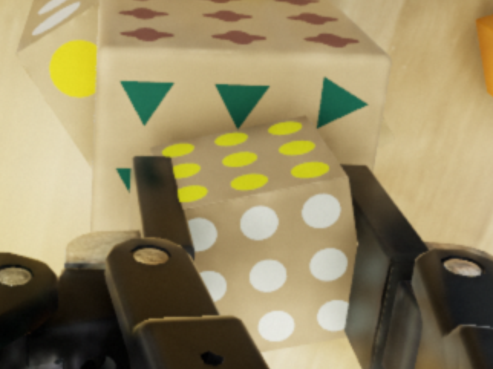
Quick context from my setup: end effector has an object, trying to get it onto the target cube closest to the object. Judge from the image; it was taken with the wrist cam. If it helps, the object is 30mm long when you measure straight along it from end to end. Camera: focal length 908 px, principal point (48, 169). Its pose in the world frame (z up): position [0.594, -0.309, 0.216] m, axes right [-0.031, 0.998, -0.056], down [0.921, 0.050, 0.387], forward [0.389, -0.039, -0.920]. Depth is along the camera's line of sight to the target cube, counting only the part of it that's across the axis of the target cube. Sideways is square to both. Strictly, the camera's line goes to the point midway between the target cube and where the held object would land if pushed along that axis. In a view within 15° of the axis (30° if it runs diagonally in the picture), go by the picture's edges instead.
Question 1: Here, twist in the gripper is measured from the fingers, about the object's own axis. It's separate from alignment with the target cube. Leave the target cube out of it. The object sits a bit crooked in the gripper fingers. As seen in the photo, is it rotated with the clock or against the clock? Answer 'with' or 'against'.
against
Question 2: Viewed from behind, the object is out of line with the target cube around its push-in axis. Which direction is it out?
Counterclockwise
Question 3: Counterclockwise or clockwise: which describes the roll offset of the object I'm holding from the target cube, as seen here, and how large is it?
Counterclockwise, 14°.
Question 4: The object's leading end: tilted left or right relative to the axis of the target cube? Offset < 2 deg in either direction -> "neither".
neither
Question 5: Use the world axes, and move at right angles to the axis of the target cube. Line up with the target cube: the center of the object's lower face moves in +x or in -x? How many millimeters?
2 mm -x
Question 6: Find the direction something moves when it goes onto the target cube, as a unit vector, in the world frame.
[0.00, 0.00, -1.00]
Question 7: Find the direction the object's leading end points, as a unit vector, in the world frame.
[0.00, -0.02, -1.00]
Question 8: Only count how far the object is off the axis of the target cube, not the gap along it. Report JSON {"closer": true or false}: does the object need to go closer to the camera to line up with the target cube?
{"closer": true}
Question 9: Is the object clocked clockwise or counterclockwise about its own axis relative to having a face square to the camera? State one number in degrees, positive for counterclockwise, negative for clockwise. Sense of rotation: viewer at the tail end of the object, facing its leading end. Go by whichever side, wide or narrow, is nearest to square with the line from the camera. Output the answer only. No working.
-10
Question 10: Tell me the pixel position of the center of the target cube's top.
(232, 186)
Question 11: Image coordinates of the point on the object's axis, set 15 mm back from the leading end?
(252, 235)
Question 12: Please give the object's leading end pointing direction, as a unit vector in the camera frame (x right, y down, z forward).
[0.04, -0.38, 0.92]
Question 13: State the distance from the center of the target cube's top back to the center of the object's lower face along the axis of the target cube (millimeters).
2
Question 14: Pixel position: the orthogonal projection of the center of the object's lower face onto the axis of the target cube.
(233, 190)
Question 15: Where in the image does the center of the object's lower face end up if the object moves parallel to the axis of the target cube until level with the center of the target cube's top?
(237, 196)
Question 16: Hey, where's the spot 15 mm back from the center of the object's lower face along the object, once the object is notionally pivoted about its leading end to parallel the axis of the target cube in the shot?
(250, 235)
